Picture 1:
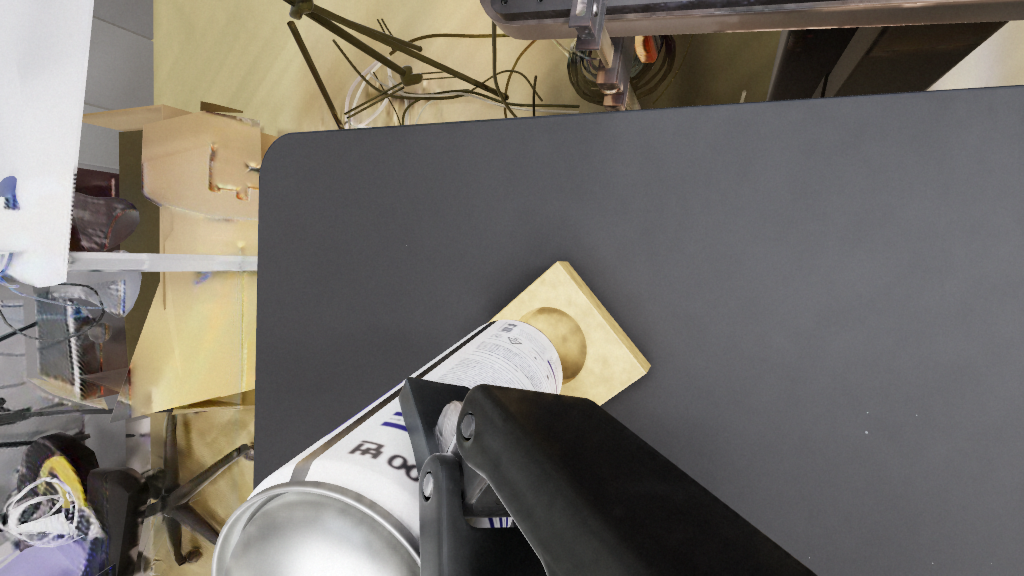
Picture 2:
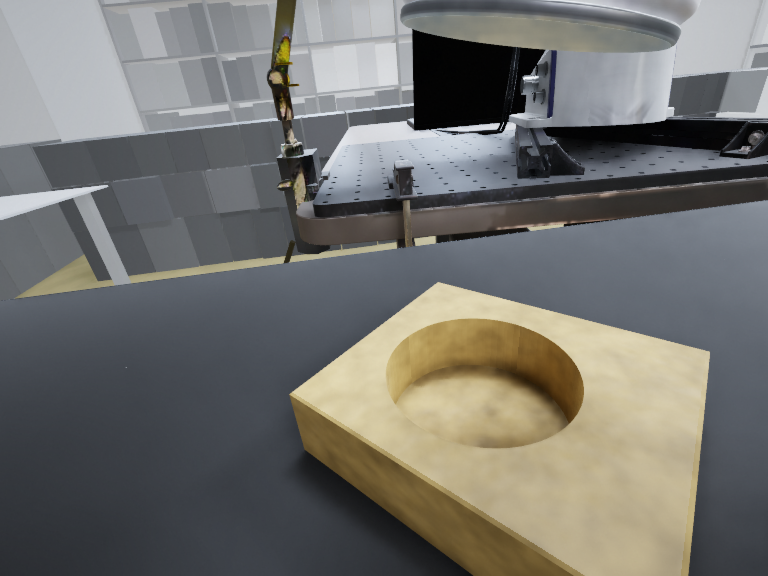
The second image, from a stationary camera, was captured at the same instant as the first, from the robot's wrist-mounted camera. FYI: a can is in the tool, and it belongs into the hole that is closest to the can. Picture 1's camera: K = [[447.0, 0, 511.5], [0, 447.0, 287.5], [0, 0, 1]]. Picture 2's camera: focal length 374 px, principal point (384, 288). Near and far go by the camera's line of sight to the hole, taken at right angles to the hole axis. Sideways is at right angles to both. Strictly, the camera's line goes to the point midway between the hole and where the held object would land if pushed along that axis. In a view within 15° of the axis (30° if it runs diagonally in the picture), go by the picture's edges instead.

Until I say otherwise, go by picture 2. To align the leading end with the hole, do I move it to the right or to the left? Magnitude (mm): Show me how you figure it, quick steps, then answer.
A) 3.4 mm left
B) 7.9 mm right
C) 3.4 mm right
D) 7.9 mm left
Leading end at (526, 37), hole at (478, 369)
Gap along the axis ≈ 91.4 mm
Pushed straight in, it lands at (503, 356)
Its miss has a component of 24.6 px to the right
Scale that way ≈ 3.12 px/mm
Offset = 24.6 / 3.12 = 7.9 mm
Answer: D
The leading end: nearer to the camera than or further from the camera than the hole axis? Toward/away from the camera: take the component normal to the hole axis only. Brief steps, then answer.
Picture 2: leading end at (526, 37), hole at (478, 369)
Picture 1: leading end at (511, 369), hole at (547, 346)
Let g be the gap along the axis, d the offset away from picture 2's camera, and s the offset to the right in picture 2
s ≈ 7.9 mm
In picture 2 it looks 74.9 mm out along the axis: 0.77 g + 0.64 d - 0.03 s = 74.9
In picture 1 it looks 24.2 mm out along the axis: 0.38 g - 0.77 d - 0.52 s = 24.2
Solving: g = 90.9 mm, d = 8.1 mm
Answer: Further
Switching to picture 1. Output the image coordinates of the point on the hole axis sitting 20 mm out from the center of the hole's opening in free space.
(538, 351)
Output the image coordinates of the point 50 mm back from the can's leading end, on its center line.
(485, 402)
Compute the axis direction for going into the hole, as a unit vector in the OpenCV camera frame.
[0.41, -0.05, 0.91]
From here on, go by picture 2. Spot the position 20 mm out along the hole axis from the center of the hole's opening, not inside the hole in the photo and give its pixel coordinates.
(480, 317)
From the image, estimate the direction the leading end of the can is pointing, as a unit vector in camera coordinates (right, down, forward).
[-0.10, 0.86, 0.50]
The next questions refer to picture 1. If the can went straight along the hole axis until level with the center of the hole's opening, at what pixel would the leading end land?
(560, 343)
